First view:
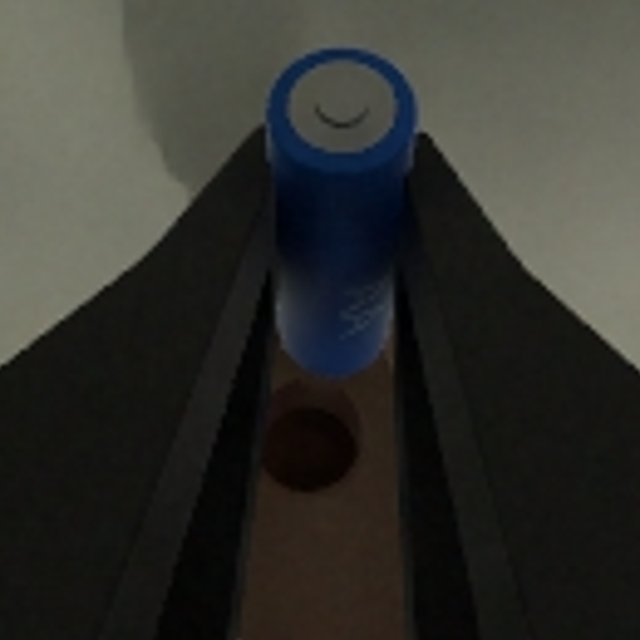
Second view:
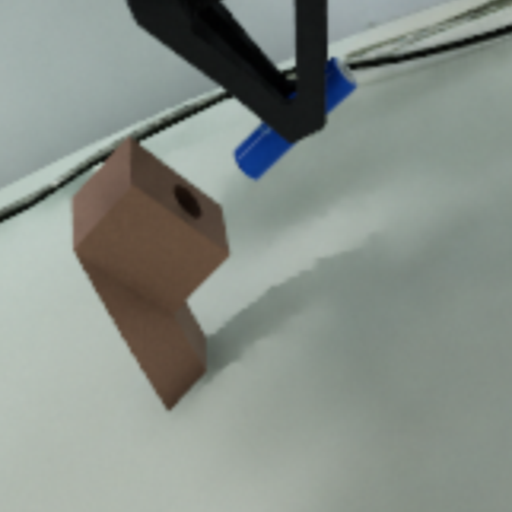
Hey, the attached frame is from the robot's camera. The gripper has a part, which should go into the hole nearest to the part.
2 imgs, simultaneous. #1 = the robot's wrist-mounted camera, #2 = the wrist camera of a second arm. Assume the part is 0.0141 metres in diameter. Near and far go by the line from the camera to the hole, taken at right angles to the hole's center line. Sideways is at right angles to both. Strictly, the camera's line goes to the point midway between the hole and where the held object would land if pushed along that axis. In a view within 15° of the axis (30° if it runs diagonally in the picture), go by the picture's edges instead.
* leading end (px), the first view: (334, 322)
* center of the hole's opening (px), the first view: (308, 432)
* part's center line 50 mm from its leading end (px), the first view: (342, 100)
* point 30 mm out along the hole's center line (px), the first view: (309, 348)
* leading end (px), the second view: (244, 166)
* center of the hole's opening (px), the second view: (187, 201)
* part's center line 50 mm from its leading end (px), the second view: (347, 70)
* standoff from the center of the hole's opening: 26 mm
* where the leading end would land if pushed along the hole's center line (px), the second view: (196, 214)
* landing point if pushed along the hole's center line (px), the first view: (330, 396)
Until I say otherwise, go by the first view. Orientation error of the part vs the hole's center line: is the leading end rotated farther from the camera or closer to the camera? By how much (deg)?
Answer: 0°
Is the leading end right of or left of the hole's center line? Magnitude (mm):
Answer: right, 3 mm
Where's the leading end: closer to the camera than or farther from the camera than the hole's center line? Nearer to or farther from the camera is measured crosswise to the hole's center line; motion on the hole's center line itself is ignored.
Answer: farther
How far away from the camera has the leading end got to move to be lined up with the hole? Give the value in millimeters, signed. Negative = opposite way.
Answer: -5
